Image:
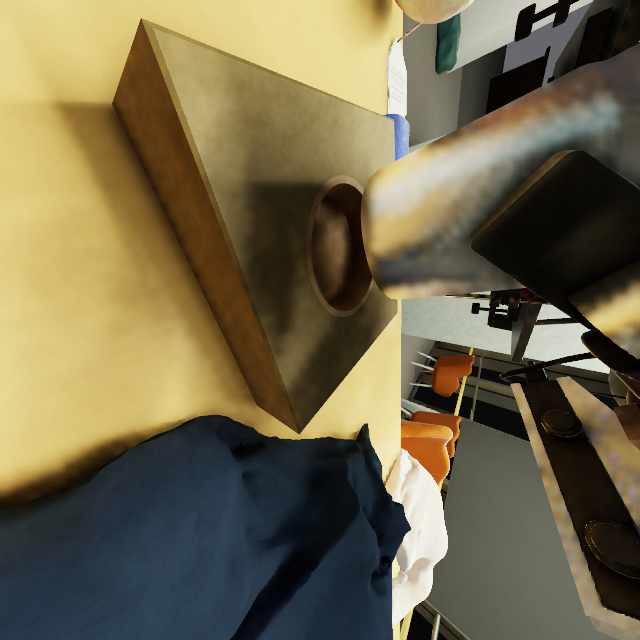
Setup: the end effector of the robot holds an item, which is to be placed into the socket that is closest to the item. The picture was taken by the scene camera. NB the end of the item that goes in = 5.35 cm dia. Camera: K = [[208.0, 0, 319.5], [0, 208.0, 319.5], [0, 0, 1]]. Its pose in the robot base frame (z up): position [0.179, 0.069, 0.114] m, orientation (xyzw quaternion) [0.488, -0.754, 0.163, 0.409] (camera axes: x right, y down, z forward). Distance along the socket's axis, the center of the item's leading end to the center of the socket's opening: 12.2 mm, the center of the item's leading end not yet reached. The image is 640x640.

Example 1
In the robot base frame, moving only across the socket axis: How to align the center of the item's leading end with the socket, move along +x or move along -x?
-x
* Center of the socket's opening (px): (350, 252)
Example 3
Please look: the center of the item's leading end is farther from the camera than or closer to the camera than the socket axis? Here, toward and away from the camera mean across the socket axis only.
Farther
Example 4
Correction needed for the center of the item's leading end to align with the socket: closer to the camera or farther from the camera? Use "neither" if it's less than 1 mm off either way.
Closer
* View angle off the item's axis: 73°
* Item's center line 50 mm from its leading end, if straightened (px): (537, 230)
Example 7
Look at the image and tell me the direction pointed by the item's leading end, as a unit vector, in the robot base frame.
[-0.16, 0.15, -0.98]
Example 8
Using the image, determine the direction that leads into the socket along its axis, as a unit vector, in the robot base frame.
[0.00, 0.00, -1.00]
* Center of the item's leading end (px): (380, 242)
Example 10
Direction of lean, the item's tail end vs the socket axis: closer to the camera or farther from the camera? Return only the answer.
Farther
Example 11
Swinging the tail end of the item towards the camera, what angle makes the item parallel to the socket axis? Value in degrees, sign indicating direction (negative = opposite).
6
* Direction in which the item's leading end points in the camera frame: [-0.82, 0.06, 0.58]
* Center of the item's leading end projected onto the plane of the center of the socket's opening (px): (357, 244)
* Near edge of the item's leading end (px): (360, 241)
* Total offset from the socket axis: 7.1 mm
